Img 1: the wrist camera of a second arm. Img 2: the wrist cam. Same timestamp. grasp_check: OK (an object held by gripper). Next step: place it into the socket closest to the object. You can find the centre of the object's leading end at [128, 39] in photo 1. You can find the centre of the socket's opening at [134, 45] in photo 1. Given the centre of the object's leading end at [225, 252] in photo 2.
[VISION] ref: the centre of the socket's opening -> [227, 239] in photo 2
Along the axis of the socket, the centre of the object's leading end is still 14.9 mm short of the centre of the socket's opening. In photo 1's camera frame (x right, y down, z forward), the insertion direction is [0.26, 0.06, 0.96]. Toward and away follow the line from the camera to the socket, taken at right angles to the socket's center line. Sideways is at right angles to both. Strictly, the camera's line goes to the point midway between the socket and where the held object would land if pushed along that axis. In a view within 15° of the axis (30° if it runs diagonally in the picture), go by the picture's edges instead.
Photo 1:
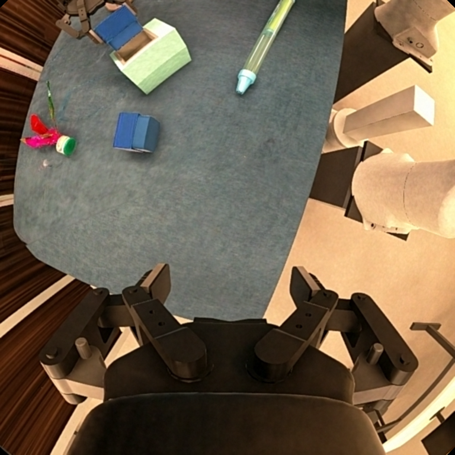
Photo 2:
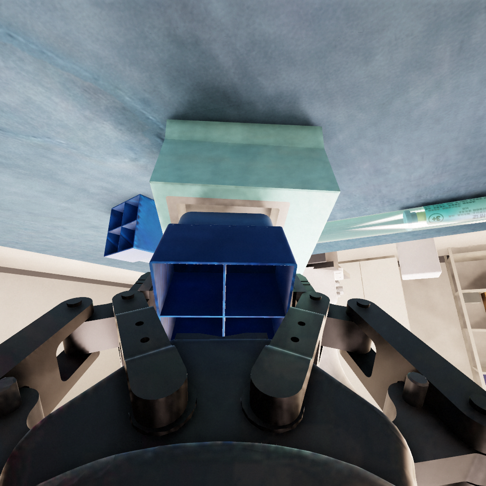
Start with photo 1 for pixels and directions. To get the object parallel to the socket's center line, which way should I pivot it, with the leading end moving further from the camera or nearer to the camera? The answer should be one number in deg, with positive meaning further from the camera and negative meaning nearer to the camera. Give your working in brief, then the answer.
If it were straight, the object would be seen about 67° from end-on
It's seen about 88° from end-on
Its rear end leans 88 - 67 = 21° further from the camera, so its leading end points nearer to the camera
Final answer: 21

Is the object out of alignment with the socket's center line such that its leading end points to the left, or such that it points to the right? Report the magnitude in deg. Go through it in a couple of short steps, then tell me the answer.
Leading end at [128, 39]
50 mm back along its center line: [111, 21]
If it were straight, that would be at [112, 22]
The difference has a component of 0.1 px to the left
At about 0.61 px/mm, that's 0.1 / 0.61 = 0.2 mm
Its rear end leans asin(0.2 / 50) = 0° that way
Final answer: 0 degrees

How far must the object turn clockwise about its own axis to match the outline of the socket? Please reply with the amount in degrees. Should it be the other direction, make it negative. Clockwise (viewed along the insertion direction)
1

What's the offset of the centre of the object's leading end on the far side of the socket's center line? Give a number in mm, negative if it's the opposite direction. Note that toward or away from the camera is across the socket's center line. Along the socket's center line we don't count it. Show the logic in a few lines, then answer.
Photo 1: leading end at [128, 39], socket at [134, 45]
Photo 2: leading end at [225, 252], socket at [227, 239]
Let g be the gap along the axis, d the offset away from photo 1's camera, and s the offset to the right in photo 1
s ≈ -0.9 mm
In photo 1 it looks 14.8 mm out along the axis: 0.9 g + 0.43 d = 14.8
In photo 2 it looks 9.4 mm out along the axis: 0.77 g - 0.64 d + 0.02 s = 9.4
Solving: g = 14.9 mm, d = 3.2 mm
Final answer: 3.2
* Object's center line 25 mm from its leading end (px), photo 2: [225, 274]
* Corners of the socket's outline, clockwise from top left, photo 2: [176, 203], [279, 208], [265, 266], [186, 263]
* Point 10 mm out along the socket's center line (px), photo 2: [227, 250]
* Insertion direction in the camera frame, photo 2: [0.00, -0.77, 0.63]
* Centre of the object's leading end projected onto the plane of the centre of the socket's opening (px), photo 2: [226, 236]
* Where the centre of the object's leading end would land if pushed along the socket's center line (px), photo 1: [133, 44]
